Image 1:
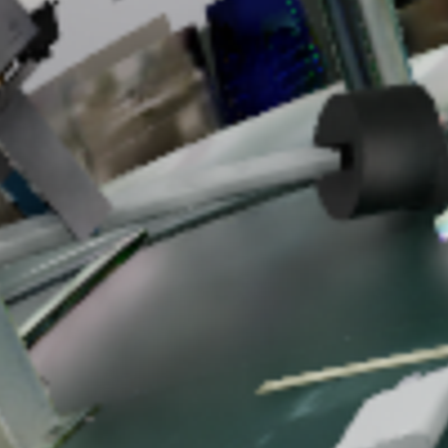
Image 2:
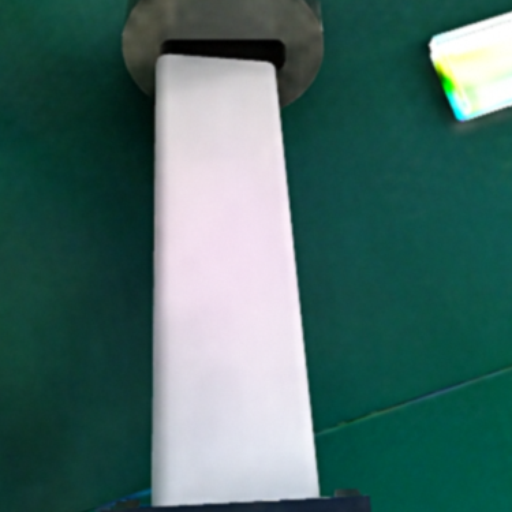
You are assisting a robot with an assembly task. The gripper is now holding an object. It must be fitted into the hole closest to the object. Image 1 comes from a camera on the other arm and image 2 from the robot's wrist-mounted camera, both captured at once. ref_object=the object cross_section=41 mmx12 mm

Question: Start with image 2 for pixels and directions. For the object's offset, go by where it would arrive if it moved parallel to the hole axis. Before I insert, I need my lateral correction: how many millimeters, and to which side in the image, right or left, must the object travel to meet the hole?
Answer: 2.4 mm, right

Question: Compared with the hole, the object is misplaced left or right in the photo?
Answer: Left

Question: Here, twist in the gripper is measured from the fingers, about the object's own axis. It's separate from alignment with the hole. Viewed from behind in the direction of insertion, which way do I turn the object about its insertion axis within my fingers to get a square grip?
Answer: Anticlockwise

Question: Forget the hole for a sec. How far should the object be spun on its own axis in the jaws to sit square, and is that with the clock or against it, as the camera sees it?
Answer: 10 degrees against the clock

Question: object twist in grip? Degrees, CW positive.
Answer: +10°

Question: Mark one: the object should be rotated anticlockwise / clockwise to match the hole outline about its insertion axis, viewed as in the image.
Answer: anticlockwise

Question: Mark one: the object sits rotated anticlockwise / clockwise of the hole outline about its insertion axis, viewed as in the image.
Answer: clockwise

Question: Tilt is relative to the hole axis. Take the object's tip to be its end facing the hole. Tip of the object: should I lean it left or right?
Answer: Right.

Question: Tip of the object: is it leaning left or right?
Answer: Left.

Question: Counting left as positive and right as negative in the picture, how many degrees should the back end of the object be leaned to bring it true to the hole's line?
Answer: 3°
